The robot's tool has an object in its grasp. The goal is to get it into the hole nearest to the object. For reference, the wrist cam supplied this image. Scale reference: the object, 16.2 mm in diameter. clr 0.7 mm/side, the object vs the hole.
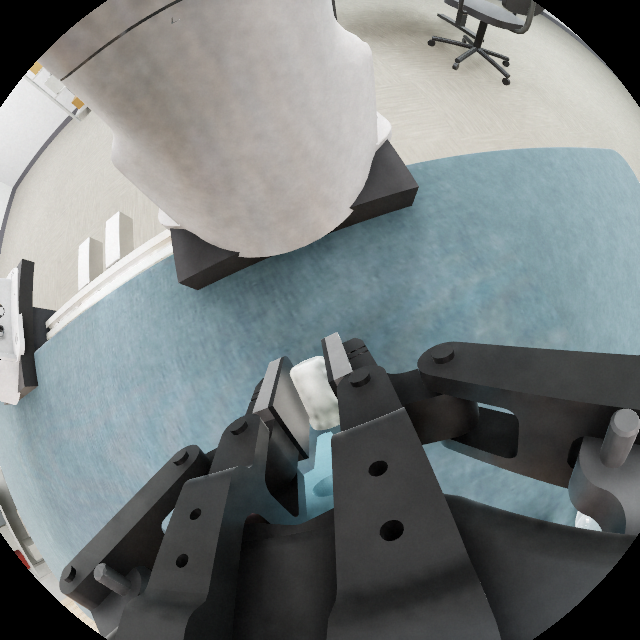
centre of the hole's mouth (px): (333, 483)
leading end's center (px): (332, 418)
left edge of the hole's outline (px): (312, 492)
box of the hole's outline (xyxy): [312, 470, 356, 496]
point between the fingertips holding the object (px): (314, 376)
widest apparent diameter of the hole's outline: 47 px
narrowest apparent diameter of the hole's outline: 19 px
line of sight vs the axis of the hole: 64.9°
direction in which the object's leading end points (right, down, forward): [0.41, 0.91, 0.04]
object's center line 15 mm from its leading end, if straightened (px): (315, 381)
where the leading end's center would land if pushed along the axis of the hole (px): (356, 470)
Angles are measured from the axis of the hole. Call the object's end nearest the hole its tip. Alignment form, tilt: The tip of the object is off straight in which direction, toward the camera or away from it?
The tip is off straight by 10.4° away from the camera.
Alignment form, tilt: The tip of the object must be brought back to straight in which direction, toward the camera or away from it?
The tip must be brought back 10.4° toward the camera.
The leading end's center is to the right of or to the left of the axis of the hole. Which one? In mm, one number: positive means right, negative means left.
9.8
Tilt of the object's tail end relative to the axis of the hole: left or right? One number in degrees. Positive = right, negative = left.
-1.9
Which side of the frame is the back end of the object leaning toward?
Left
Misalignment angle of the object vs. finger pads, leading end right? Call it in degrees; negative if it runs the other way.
-0.8
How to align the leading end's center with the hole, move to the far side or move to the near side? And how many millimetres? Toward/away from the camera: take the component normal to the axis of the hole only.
2.3 mm to the near side
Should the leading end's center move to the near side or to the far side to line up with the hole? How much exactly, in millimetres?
2.3 mm to the near side
